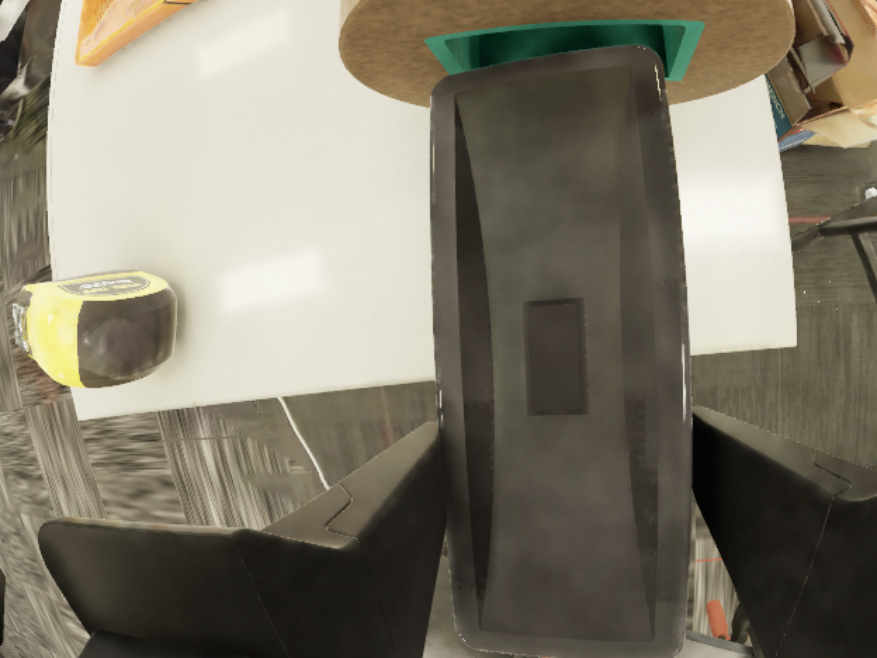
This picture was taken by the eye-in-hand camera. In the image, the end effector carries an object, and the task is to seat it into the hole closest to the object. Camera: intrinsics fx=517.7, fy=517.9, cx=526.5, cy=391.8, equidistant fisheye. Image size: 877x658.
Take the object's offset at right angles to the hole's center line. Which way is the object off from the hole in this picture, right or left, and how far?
Left, 3.2 mm
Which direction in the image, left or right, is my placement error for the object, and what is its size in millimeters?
Left, 3.2 mm
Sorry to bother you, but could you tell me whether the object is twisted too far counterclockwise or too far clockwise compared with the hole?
Counterclockwise
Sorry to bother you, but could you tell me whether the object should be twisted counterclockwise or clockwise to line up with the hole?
Clockwise
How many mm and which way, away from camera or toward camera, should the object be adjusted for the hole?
1.9 mm toward the camera.
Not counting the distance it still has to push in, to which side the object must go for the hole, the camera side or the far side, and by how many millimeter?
To the camera side, 1.9 mm.
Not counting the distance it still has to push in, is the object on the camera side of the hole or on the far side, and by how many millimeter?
On the far side, 1.9 mm.
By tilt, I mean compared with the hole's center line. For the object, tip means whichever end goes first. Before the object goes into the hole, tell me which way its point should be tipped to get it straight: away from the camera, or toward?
Toward
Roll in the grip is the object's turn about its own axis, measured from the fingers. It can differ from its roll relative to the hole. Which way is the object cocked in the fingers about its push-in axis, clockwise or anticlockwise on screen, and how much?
anticlockwise, 17°
